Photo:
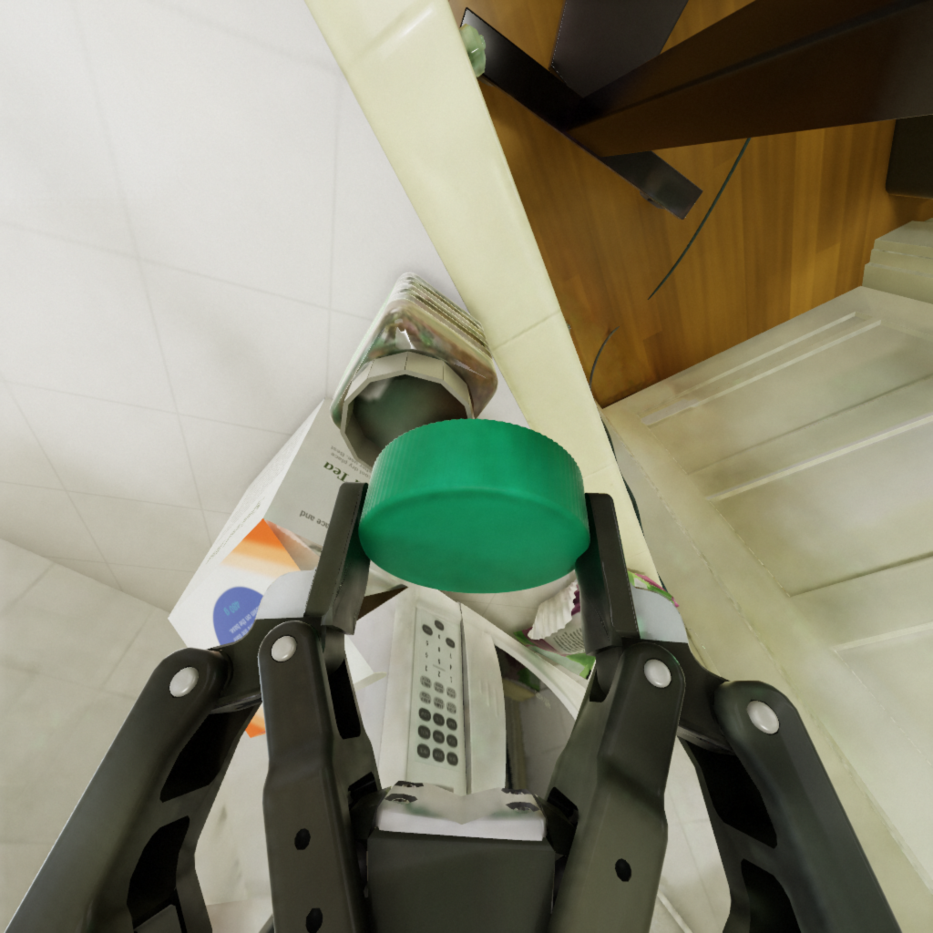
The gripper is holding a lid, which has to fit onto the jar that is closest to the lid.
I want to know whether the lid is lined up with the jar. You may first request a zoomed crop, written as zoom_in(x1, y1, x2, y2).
zoom_in(230, 290, 680, 740)
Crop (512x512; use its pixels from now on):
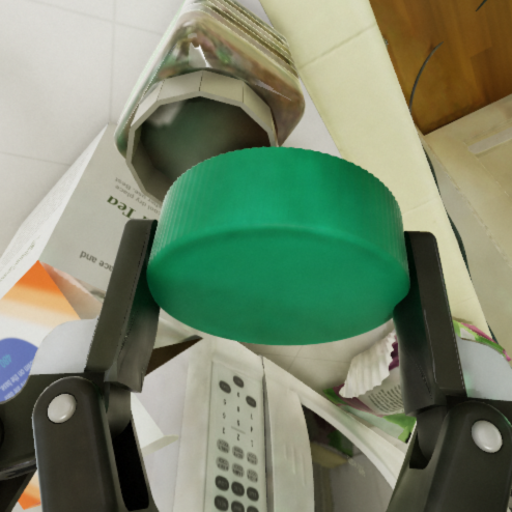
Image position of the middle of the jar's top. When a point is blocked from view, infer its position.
(204, 163)
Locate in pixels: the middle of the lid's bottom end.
(280, 231)
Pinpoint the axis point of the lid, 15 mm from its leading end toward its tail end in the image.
(277, 278)
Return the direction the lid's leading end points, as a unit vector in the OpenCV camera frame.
[0.06, -0.78, 0.63]
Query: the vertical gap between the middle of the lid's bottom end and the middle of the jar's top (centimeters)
4.95 cm
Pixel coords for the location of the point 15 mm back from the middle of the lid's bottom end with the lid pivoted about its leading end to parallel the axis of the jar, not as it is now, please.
(284, 271)
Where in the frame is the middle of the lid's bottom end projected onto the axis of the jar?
(191, 256)
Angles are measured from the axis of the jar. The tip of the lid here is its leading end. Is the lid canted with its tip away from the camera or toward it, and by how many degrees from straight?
Tip toward the camera, 12°
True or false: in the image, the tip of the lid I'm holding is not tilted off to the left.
True
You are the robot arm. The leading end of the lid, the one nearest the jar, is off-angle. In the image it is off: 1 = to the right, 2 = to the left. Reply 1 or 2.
1
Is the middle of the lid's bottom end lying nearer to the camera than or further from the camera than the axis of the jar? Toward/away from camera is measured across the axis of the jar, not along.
Nearer
